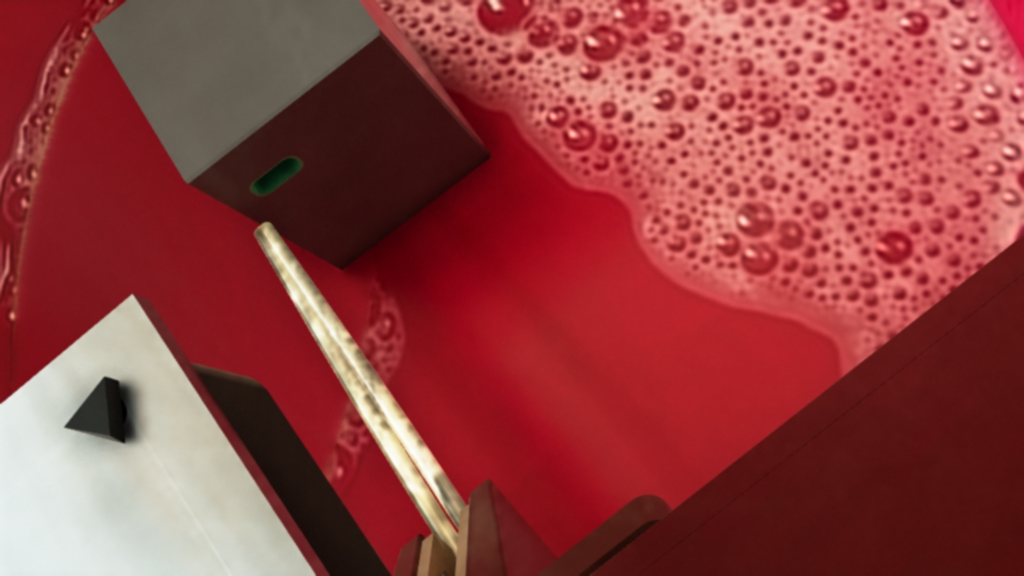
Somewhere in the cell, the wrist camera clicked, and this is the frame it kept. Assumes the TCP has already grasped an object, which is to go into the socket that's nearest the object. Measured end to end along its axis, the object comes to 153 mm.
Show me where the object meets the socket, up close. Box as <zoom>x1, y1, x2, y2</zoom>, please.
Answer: <zoom>90, 90, 370, 370</zoom>
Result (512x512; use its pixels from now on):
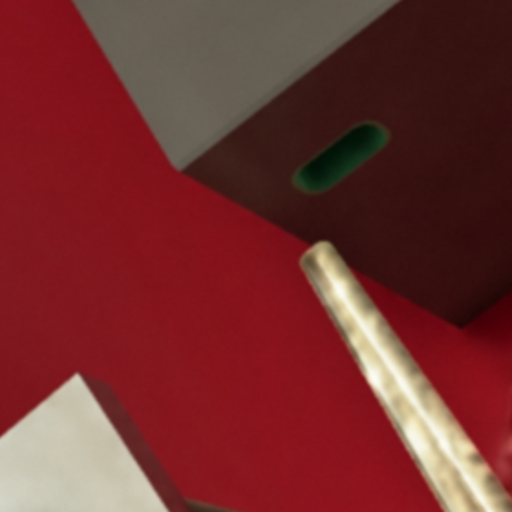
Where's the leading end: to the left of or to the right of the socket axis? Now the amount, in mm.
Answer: left, 6.2 mm
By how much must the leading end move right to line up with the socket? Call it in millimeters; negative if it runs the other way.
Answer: +6.2
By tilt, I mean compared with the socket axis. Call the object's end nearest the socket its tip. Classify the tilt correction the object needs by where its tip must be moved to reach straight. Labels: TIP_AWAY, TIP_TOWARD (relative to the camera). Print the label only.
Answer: TIP_TOWARD
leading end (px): [313, 250]
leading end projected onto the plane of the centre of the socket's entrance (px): [288, 210]
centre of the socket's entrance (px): [341, 158]
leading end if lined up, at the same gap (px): [367, 198]
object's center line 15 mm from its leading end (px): [395, 378]
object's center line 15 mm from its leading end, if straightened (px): [398, 387]
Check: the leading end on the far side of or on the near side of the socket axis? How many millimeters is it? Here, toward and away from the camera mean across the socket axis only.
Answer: far side, 3.0 mm
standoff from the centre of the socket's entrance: 4.5 mm
